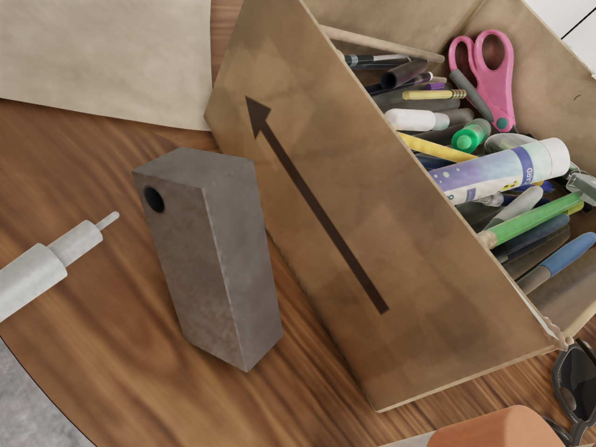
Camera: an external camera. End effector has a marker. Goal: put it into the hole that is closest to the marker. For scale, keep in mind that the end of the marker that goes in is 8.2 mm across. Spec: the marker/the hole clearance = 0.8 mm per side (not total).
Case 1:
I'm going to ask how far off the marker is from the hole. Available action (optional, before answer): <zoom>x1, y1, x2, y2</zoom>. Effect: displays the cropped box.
<zoom>20, 100, 210, 290</zoom>
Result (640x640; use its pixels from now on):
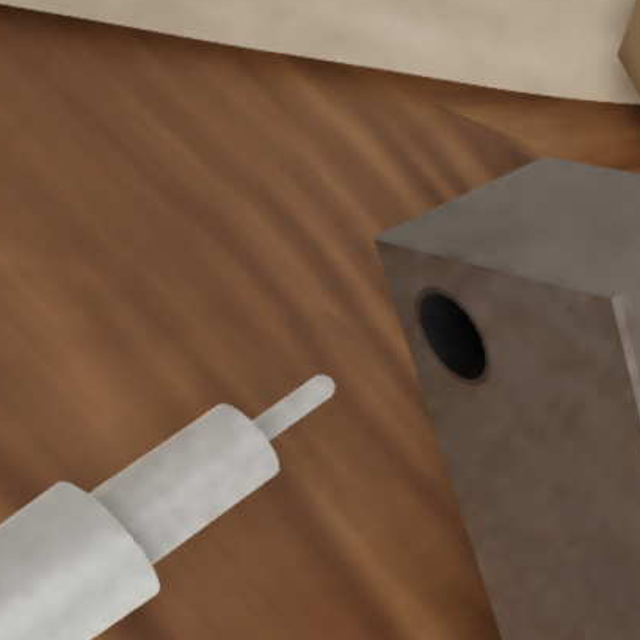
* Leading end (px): (331, 380)
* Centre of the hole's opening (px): (452, 336)
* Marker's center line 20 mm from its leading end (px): (158, 502)
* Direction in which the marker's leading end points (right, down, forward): [0.55, -0.57, 0.60]
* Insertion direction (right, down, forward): [0.58, -0.46, 0.67]
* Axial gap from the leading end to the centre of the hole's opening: 12.2 mm
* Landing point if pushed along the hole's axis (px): (429, 328)
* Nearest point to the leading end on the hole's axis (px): (354, 390)
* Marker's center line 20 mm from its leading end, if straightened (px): (145, 479)

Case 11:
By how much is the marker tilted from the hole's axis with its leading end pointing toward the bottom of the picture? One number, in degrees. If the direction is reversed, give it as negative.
-7

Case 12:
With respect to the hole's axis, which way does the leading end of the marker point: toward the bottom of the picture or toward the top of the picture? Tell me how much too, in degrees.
Up, 7 degrees

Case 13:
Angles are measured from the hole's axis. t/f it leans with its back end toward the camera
false

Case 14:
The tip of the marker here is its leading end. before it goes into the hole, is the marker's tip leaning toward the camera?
yes

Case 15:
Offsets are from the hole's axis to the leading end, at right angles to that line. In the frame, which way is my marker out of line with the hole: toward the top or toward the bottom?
top

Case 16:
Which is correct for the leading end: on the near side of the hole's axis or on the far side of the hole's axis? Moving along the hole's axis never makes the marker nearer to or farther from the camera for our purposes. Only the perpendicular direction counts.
Far side

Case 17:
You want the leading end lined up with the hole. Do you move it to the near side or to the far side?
Near side
